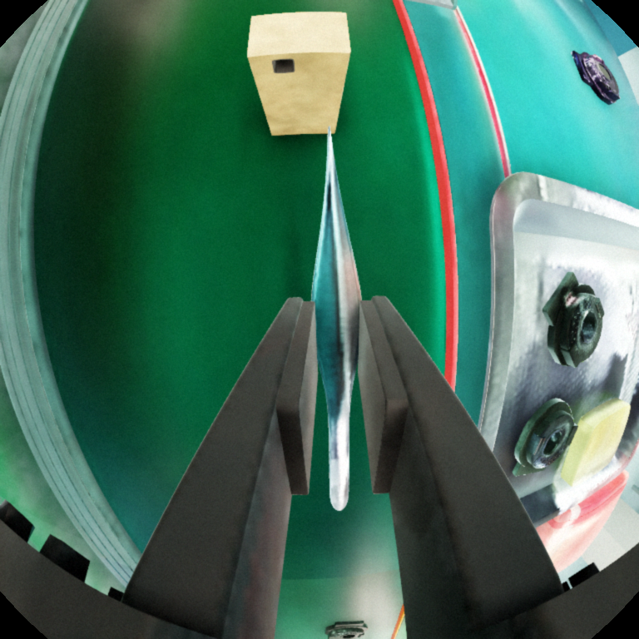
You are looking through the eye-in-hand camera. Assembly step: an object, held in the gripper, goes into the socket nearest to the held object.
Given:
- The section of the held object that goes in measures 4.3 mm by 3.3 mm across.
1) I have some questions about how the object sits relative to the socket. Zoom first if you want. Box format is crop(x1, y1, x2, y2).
crop(170, 0, 440, 270)
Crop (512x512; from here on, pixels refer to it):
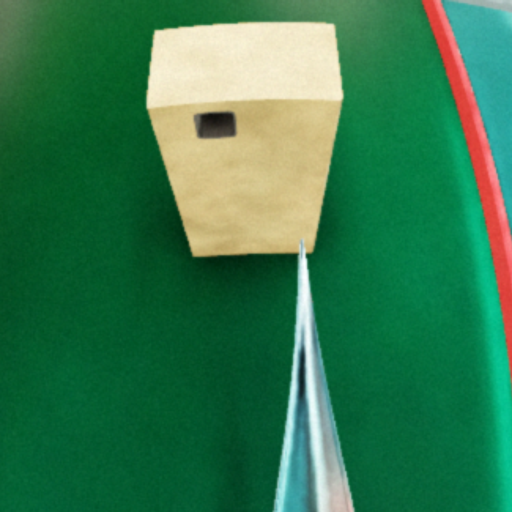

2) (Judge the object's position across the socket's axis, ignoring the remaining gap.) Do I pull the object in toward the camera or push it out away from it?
Push it out away from the camera, 3.8 mm.

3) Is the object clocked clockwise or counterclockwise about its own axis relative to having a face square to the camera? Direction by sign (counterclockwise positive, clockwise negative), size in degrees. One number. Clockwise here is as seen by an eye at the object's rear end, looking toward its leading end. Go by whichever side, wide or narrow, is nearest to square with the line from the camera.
-5

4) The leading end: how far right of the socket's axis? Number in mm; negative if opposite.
12.7

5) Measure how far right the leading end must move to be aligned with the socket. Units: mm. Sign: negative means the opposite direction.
-12.7

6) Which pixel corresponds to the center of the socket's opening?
(215, 125)

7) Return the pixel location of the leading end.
(301, 243)

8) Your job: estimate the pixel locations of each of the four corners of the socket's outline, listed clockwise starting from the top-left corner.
(195, 114), (233, 111), (235, 136), (199, 138)

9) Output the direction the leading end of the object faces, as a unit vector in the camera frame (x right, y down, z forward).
[-0.04, -0.98, -0.21]

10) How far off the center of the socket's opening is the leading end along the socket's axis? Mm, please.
27.1 mm

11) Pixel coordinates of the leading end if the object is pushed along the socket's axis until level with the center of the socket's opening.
(294, 109)
